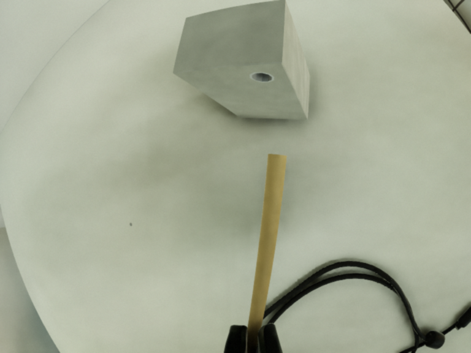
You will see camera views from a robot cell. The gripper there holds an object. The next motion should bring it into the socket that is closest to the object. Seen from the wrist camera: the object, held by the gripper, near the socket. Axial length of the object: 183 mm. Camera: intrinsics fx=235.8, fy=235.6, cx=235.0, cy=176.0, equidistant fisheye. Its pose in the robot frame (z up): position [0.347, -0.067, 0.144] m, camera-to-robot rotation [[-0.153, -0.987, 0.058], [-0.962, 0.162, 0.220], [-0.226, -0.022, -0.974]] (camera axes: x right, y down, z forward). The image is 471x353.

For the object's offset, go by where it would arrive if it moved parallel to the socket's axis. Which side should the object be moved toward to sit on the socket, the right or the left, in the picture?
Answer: left

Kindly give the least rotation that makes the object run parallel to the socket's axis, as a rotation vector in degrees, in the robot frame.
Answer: [1, 3, -1]

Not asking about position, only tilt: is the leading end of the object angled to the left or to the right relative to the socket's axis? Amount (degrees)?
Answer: 1° left

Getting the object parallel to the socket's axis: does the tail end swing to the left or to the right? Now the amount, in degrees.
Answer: 1° left

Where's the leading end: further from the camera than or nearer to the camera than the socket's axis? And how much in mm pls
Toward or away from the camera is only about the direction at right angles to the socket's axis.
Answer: 1 mm nearer

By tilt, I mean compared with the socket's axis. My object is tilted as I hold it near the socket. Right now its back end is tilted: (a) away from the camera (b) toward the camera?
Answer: a

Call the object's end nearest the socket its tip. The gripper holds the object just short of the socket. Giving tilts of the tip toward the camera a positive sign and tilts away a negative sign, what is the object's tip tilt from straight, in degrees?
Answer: +3°

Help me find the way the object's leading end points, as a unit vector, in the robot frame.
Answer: [0.96, -0.26, 0.05]

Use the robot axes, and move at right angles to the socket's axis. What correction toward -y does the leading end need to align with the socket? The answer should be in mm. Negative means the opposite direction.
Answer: -8

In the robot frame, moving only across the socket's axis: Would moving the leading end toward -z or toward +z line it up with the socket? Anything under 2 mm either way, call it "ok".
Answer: ok

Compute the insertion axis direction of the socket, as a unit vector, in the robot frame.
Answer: [0.96, -0.28, 0.00]
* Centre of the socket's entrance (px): (261, 77)
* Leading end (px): (277, 155)
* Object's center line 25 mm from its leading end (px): (269, 225)
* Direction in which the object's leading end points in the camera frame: [0.09, -0.99, -0.05]

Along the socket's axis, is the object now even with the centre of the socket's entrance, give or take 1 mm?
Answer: No
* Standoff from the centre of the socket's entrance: 29 mm
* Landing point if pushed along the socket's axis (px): (284, 78)
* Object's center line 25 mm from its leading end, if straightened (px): (268, 226)
